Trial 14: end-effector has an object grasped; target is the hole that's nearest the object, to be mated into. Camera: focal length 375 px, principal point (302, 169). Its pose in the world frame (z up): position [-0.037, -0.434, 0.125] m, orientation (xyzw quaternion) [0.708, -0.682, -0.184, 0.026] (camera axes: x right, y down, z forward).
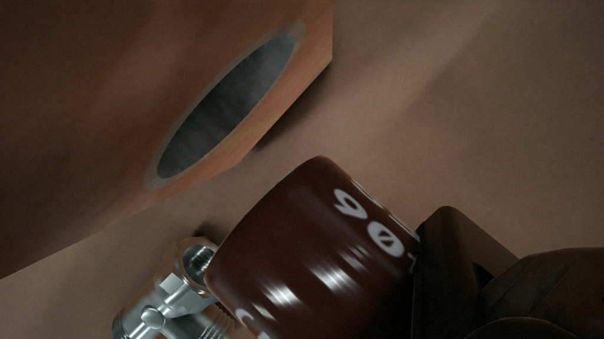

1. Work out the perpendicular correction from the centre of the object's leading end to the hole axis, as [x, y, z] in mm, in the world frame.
[7.2, -6.4, -0.3]

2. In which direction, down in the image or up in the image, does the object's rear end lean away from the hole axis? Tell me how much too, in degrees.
0°

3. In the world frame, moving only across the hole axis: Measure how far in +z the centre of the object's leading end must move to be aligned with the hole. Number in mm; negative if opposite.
-0.3

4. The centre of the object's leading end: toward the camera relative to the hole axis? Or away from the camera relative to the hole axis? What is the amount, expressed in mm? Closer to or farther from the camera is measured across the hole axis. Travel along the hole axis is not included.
Away, 4.0 mm

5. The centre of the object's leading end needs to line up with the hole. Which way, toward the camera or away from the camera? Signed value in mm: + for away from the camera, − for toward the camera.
-4.0

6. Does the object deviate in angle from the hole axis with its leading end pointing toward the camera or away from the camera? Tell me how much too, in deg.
Away, 13°

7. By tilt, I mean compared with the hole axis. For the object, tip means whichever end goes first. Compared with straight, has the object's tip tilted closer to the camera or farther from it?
Farther from the camera.

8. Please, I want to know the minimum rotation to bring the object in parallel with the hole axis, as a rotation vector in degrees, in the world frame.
[8, -7, -6]

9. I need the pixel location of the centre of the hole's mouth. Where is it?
(230, 109)

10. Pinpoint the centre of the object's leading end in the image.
(266, 216)

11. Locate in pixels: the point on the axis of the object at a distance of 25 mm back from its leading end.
(380, 324)

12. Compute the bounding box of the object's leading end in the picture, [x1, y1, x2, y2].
[200, 151, 323, 281]

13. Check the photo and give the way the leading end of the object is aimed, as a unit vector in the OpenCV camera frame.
[-0.73, -0.65, 0.19]

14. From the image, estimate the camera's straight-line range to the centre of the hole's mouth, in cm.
6.1 cm

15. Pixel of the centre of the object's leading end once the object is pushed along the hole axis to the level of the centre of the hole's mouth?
(196, 151)

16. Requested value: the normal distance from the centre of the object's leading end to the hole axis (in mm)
9.6 mm
